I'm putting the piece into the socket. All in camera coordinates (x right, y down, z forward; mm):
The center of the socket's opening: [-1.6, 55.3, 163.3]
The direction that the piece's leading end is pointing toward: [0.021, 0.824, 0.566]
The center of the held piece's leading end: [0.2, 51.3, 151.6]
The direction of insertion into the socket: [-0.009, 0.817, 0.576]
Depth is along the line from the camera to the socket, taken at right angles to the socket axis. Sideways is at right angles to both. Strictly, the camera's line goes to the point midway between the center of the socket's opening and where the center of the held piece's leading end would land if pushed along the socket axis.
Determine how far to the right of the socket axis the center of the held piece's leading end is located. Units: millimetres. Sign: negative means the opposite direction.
+2

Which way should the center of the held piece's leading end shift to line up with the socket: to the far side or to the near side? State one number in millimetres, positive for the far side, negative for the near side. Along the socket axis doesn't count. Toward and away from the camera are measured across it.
+7

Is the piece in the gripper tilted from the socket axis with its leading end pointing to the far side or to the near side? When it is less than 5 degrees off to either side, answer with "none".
none

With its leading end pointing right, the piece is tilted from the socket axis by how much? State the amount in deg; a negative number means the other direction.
+1.8
